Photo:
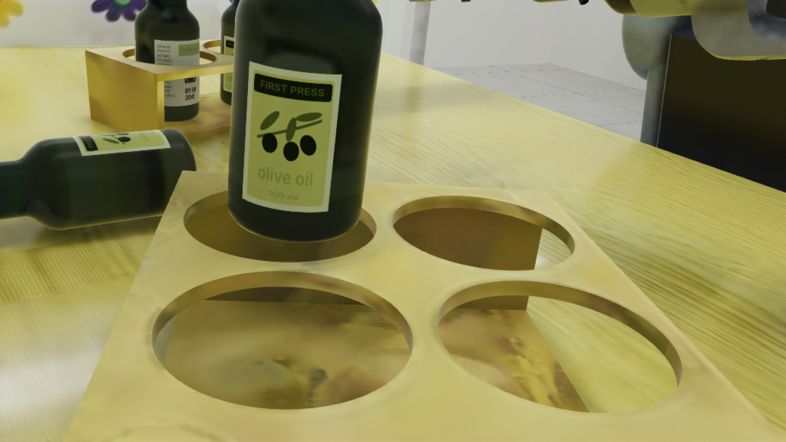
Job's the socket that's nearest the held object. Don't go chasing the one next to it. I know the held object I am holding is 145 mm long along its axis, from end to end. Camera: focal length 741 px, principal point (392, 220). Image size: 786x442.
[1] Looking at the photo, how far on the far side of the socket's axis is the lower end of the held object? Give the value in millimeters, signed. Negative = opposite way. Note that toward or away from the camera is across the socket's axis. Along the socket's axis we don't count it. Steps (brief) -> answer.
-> Leading end at (294, 219), socket at (282, 220)
Gap along the axis ≈ 2.8 mm
Pushed straight in, it lands at (293, 226)
Its miss has a component of 5.9 px to the near side
Scale that way ≈ 1.1 px/mm
Offset = 5.9 / 1.1 = 5.4 mm
So: -5.4
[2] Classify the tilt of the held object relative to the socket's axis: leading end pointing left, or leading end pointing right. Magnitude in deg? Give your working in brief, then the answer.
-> Leading end at (294, 219)
50 mm back along its center line: (305, 80)
If it were straight, that would be at (302, 80)
The difference has a component of 3.3 px right
At about 3.06 px/mm, that's 3.3 / 3.06 = 1.1 mm
Its top leans asin(1.1 / 50) = 1° that way, so its leading end points left
So: Left, 1°
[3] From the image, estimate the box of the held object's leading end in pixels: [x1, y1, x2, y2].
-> [232, 196, 354, 245]
